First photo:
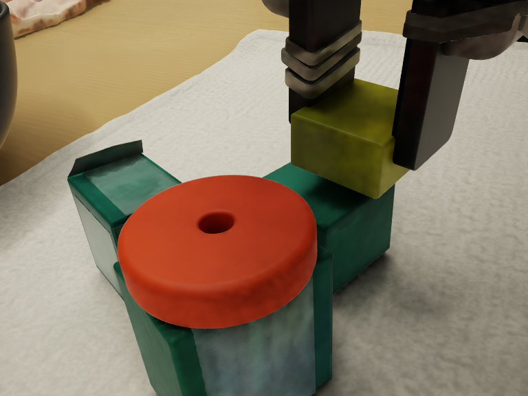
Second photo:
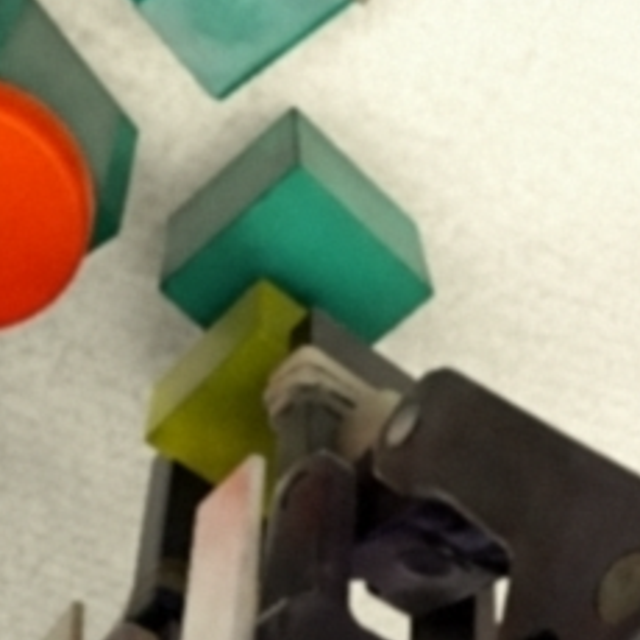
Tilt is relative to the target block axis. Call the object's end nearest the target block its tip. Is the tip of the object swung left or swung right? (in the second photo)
It's swung right.
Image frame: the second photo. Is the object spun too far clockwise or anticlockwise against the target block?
anticlockwise
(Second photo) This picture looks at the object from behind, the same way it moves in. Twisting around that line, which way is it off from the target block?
Counterclockwise.
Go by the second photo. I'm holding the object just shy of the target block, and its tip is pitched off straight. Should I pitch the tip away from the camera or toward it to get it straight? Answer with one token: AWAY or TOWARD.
AWAY
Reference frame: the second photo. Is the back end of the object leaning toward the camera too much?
No
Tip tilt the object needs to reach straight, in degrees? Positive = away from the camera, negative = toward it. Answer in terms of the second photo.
+2°
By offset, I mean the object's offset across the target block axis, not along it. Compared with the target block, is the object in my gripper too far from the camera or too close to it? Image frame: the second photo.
It's too far from the camera.
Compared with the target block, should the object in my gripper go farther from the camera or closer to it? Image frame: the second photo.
It should go closer to the camera.
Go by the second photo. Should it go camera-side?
Yes.
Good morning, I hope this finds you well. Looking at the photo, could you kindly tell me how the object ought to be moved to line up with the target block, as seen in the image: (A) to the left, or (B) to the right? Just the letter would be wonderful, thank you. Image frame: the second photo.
B
